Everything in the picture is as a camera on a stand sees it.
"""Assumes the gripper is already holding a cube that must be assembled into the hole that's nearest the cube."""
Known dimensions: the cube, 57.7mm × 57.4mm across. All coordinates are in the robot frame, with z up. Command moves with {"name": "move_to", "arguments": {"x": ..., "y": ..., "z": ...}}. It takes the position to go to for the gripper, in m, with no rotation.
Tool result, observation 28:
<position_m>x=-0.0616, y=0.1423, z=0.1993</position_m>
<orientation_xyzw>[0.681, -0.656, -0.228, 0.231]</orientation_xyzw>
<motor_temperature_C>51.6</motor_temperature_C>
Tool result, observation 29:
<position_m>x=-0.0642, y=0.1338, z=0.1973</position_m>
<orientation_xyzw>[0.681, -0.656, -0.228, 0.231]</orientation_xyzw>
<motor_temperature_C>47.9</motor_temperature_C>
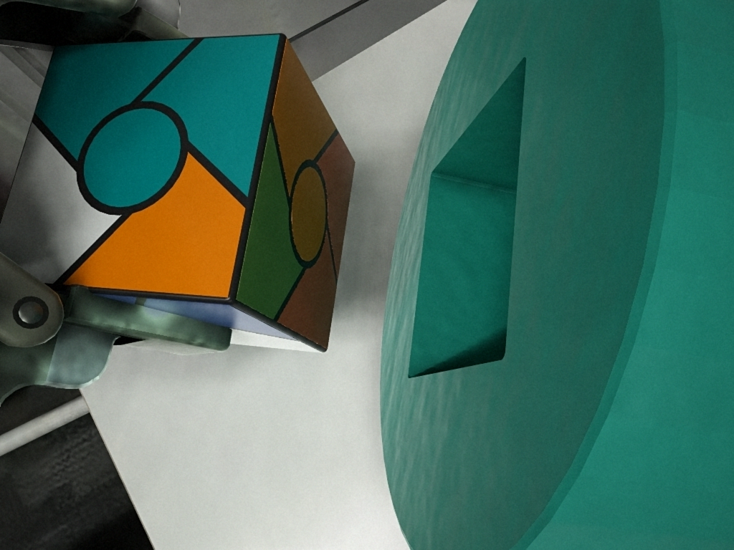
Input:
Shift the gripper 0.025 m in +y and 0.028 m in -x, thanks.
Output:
{"name": "move_to", "arguments": {"x": -0.0922, "y": 0.1588, "z": 0.1973}}
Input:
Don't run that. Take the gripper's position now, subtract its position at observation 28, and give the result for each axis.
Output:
x=-0.0026, y=-0.0085, z=-0.0020
